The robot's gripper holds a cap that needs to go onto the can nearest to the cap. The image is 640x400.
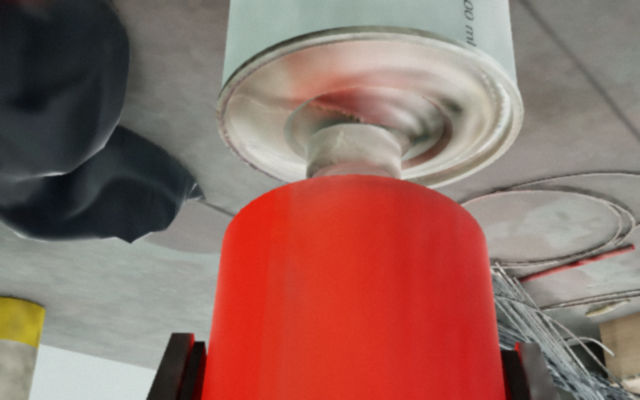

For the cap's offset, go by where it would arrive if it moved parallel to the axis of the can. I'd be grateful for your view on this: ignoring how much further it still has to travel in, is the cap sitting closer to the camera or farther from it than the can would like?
closer
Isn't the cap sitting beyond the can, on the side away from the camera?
No
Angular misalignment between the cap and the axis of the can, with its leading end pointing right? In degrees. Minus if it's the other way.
0
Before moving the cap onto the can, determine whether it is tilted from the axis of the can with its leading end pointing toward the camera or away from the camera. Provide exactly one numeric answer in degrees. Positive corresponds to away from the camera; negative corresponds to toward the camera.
13
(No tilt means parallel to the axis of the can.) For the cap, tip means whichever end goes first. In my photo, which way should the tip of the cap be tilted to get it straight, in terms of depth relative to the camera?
Toward the camera
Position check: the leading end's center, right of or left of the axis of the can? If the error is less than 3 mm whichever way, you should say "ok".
ok
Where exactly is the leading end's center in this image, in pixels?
(353, 261)
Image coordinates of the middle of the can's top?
(353, 184)
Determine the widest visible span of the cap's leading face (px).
266 px
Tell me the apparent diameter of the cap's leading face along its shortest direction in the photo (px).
151 px
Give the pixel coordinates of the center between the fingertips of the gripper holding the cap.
(352, 385)
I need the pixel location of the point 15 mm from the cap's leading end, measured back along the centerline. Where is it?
(353, 322)
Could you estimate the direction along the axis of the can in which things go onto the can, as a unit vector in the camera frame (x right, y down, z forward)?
[0.03, -0.90, 0.44]
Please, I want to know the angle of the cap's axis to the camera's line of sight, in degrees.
56 deg
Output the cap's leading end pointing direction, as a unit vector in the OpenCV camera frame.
[0.04, -0.78, 0.63]
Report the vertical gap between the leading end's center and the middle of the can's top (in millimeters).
20.4 mm
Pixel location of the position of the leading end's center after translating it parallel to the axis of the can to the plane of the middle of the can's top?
(354, 176)
